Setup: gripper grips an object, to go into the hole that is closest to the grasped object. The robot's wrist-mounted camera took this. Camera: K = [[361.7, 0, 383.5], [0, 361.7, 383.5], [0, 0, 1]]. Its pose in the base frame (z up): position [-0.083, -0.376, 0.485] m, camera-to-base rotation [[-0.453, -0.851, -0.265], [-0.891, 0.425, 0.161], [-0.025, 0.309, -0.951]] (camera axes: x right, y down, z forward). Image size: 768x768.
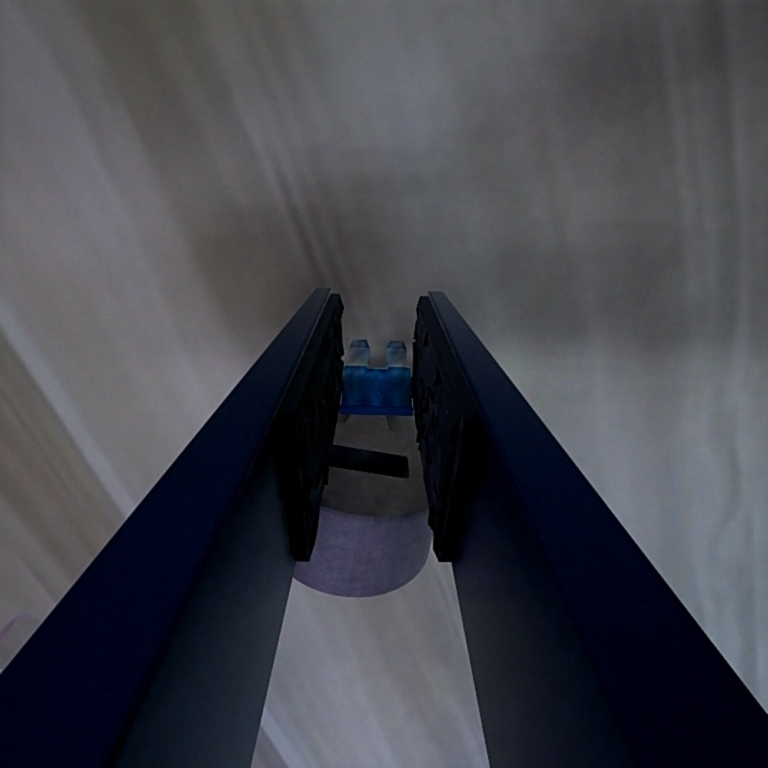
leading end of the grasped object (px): (376, 412)
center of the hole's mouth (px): (362, 459)
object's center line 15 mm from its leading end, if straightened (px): (386, 357)
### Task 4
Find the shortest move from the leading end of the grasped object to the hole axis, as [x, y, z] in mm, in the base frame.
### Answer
[0.9, 1.3, 3.6]
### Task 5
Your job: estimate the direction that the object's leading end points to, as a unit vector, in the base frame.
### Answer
[-0.87, 0.47, 0.15]
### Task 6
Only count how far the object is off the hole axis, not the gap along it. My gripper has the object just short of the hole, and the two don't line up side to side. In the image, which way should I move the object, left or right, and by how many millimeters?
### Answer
Left, 1.5 mm
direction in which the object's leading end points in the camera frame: [-0.03, 0.99, 0.17]
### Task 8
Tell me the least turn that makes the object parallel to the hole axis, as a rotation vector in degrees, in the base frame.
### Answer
[-5, -7, -8]
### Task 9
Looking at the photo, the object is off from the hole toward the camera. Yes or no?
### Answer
No
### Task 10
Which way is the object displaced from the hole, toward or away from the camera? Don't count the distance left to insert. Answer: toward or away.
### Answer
away
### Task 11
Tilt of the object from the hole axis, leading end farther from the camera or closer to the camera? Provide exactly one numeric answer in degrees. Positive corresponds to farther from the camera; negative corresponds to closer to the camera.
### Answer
-8.4
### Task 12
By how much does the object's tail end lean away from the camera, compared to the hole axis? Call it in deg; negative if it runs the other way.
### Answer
+8.4
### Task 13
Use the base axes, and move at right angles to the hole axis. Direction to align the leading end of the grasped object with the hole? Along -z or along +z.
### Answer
+z
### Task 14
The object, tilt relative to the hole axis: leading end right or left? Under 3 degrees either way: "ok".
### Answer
right
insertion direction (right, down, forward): [-0.17, 0.94, 0.31]
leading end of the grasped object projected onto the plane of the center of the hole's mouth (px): (369, 454)
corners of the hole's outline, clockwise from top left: (319, 442), (407, 456), (409, 479), (310, 463)
